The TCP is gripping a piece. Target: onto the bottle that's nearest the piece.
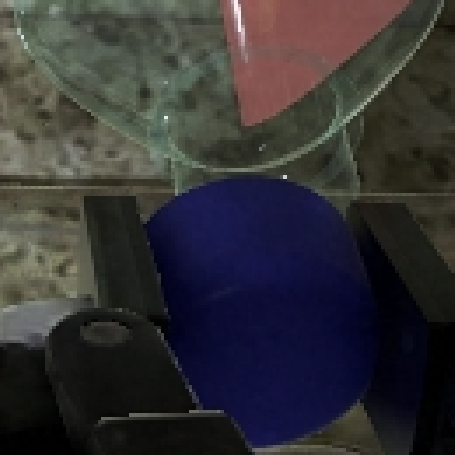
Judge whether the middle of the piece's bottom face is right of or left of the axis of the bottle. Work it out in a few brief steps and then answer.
Leading end at (239,272), bottle at (268,199)
Gap along the axis ≈ 12.9 mm
Pushed straight on, it lands at (228,204)
Its miss has a component of 39.3 px left
Scale that way ≈ 7.21 px/mm
Offset = 39.3 / 7.21 = 5.5 mm
Answer: left

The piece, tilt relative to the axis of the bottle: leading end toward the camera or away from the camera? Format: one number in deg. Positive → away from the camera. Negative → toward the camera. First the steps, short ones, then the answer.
If it were straight, the piece would be seen about 48° from end-on
It's seen about 39° from end-on
Its back end leans 48 - 39 = 9° toward the camera, so its leading end points away from the camera
Answer: +9

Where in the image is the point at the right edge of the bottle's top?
(360,184)

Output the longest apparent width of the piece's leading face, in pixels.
236

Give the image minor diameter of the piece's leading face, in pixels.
183

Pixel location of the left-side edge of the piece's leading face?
(124,294)

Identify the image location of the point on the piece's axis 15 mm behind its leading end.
(257,346)

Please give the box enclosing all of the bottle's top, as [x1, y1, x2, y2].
[176, 131, 360, 261]

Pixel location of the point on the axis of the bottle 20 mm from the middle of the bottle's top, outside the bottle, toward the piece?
(288,308)

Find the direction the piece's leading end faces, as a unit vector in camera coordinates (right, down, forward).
[-0.02, -0.57, 0.82]

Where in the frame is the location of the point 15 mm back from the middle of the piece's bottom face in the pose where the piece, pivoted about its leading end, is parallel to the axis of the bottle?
(253,361)
